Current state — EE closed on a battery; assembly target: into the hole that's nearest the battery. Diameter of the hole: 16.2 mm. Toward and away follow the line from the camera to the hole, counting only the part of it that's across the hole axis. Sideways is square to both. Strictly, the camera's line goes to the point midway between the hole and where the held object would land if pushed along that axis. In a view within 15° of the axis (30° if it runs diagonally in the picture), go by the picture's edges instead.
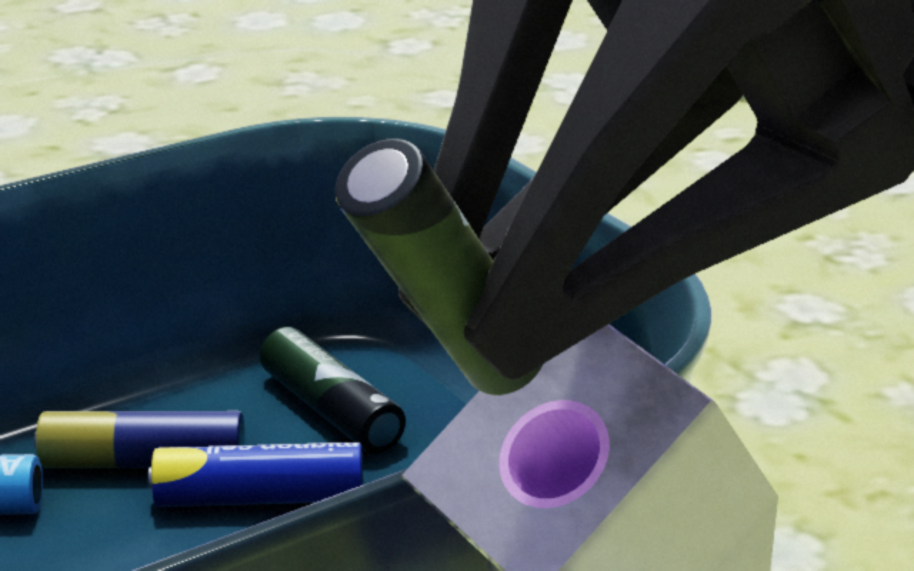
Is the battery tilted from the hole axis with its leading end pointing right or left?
Left

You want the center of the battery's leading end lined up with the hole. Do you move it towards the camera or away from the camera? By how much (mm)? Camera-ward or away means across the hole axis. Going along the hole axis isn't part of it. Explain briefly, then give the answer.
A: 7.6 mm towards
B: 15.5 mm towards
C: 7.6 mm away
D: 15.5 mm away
Leading end at x=510, y=364, hole at x=553, y=453
Gap along the axis ≈ 16.0 mm
Pushed straight in, it lands at x=547, y=408
Its miss has a component of 37.7 px away from the camera
Scale that way ≈ 4.96 px/mm
Offset = 37.7 / 4.96 = 7.6 mm
=> A

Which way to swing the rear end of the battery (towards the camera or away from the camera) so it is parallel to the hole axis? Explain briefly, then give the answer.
If it were straight, the battery would be seen about 37° from end-on
It's seen about 40° from end-on
Its rear end leans 40 - 37 = 3° away from the camera, so its leading end points towards the camera
=> Towards

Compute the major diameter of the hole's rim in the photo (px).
98

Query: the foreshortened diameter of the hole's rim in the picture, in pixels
82
